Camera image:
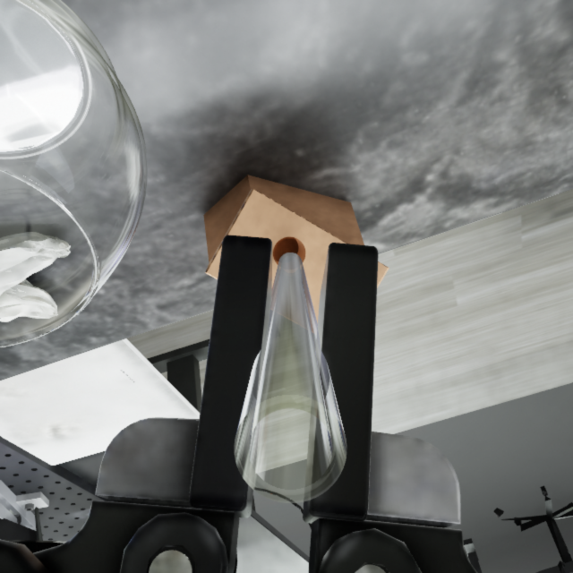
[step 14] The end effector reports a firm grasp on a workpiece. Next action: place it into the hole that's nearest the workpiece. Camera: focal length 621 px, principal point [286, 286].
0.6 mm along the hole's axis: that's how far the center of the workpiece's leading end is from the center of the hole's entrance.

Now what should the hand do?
Tilt the workpiece's rear end 5° to the right, pivoting on its leading end. Shift the workpiece 5 mm toward the top of the picture. Then guide it straight in.
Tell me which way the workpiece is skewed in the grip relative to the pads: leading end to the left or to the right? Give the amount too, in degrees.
Left, 1°
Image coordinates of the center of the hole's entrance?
[289, 253]
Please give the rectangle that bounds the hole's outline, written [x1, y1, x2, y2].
[273, 236, 305, 269]
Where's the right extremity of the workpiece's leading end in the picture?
[302, 264]
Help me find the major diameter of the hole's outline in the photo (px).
33 px
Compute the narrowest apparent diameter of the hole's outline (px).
32 px
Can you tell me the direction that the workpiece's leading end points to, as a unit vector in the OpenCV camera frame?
[0.01, -0.12, 0.99]
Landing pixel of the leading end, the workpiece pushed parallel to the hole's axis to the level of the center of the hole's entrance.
[290, 264]
